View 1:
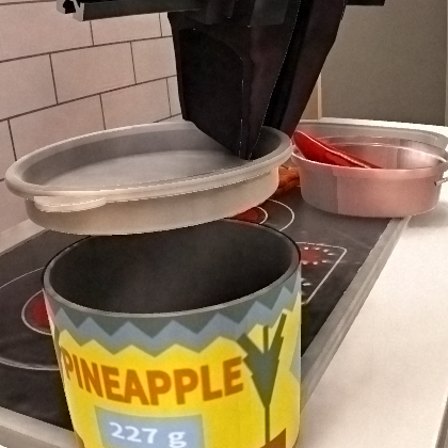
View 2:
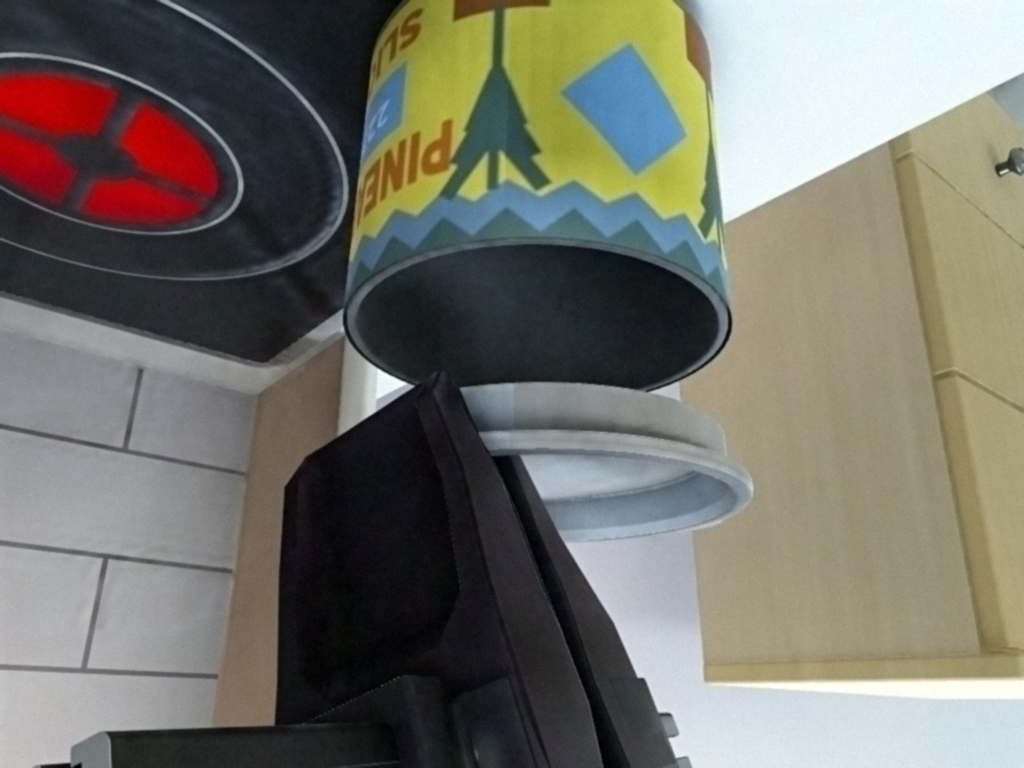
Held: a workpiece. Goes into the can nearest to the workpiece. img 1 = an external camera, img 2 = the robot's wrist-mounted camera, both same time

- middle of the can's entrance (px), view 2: (535, 339)
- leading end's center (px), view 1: (151, 189)

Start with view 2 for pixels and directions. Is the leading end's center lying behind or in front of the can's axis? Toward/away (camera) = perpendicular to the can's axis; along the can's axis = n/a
behind

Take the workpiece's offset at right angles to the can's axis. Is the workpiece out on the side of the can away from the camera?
Yes
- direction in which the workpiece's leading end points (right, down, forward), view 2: [0.01, -0.93, 0.36]
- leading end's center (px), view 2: (539, 446)

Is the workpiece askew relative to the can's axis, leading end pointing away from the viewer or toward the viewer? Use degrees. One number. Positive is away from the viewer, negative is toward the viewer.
-1
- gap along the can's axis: 17.6 mm

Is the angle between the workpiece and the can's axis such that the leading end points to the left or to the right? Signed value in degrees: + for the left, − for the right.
1
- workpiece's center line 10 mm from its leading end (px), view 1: (146, 147)
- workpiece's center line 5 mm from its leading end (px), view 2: (539, 476)
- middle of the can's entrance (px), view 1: (169, 257)
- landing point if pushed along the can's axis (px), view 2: (540, 346)
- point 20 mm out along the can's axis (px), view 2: (534, 455)
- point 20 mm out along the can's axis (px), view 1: (162, 177)
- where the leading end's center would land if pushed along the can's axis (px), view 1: (159, 260)
